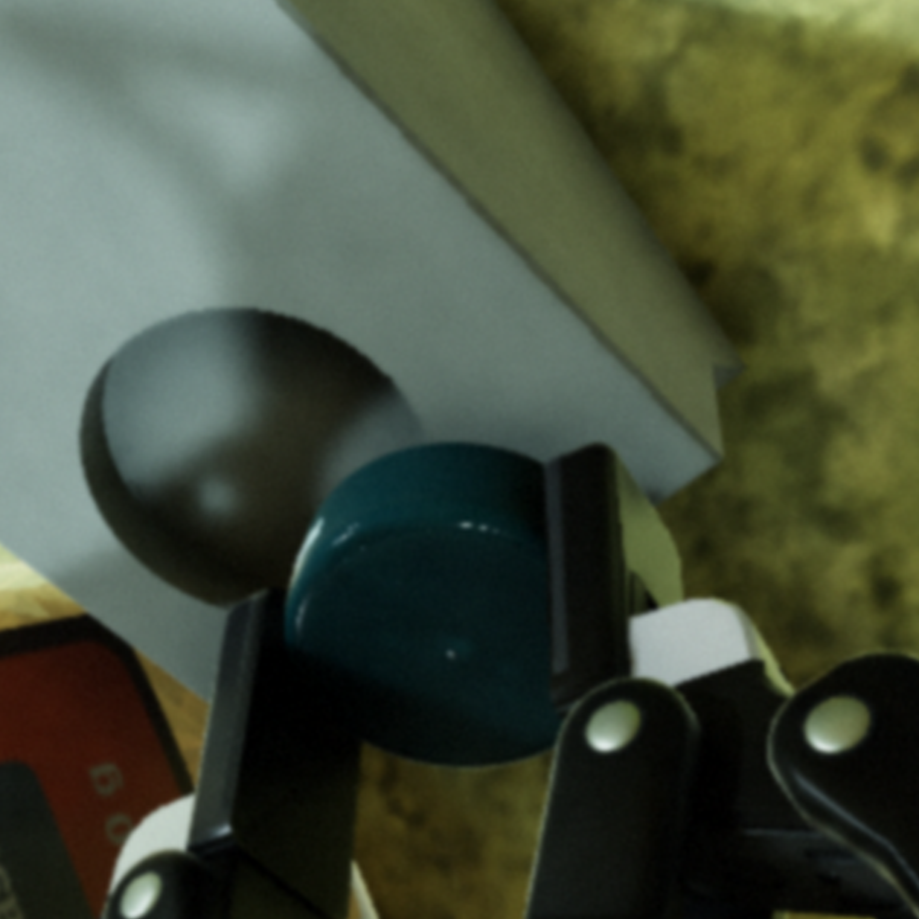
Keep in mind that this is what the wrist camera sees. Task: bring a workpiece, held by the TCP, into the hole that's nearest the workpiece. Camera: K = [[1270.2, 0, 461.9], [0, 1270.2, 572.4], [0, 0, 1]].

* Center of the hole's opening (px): (256, 475)
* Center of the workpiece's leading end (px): (463, 578)
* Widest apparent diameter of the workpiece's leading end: 323 px
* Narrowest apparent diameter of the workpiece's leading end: 255 px
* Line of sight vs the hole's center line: 34°
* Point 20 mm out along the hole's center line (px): (215, 568)
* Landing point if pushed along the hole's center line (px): (465, 565)

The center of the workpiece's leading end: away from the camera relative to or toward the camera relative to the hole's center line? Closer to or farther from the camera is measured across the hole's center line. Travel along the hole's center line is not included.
Away

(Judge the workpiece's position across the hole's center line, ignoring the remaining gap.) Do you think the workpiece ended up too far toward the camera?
No

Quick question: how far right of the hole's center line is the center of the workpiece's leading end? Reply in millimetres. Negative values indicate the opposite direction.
28.3

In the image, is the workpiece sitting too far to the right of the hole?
Yes

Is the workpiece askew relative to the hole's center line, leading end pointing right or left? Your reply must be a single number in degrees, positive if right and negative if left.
-1

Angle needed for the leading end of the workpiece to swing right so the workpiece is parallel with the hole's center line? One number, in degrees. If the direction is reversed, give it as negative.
1
